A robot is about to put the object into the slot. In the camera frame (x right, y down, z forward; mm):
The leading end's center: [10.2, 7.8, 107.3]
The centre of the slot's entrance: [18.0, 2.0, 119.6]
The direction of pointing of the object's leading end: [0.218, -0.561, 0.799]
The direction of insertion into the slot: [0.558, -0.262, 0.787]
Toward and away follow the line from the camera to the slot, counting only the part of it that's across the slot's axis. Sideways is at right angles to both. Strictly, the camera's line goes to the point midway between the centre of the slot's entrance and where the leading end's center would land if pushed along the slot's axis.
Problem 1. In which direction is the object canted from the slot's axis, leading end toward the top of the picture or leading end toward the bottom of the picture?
up
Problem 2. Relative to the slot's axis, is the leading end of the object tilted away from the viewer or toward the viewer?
away
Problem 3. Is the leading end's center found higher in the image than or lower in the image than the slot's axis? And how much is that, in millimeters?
1.9 mm lower
